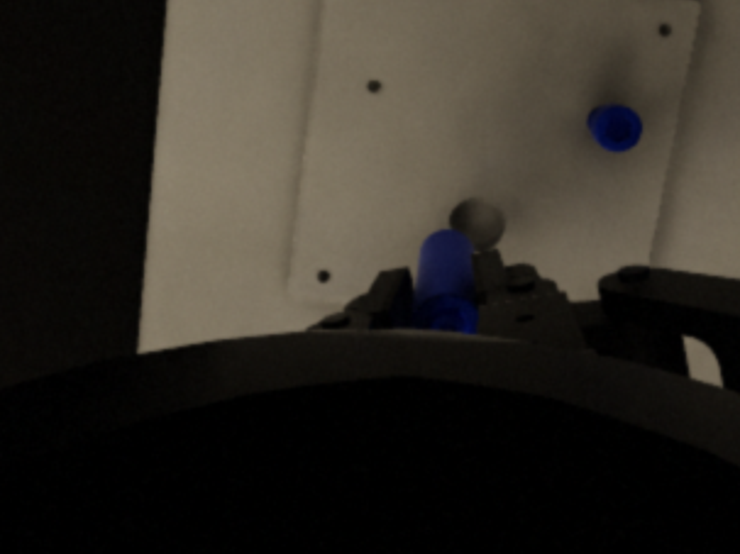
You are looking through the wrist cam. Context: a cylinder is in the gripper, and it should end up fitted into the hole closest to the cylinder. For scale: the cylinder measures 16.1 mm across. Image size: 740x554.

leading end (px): x=447, y=255
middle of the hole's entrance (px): x=476, y=225
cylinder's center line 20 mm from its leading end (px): x=447, y=280
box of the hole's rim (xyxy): [448, 198, 504, 251]
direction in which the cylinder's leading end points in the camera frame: [-0.02, -0.14, 0.99]
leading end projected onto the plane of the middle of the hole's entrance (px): x=447, y=242

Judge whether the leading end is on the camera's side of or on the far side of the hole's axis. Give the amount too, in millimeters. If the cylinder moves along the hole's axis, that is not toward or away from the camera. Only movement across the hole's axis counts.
5 mm to the far side

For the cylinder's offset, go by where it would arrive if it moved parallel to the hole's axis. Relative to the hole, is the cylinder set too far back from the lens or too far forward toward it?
Too far back from the lens, 5 mm.

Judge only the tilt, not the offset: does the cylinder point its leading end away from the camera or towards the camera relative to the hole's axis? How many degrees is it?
1° away

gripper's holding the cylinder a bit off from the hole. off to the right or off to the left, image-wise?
to the left
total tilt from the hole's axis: 1°
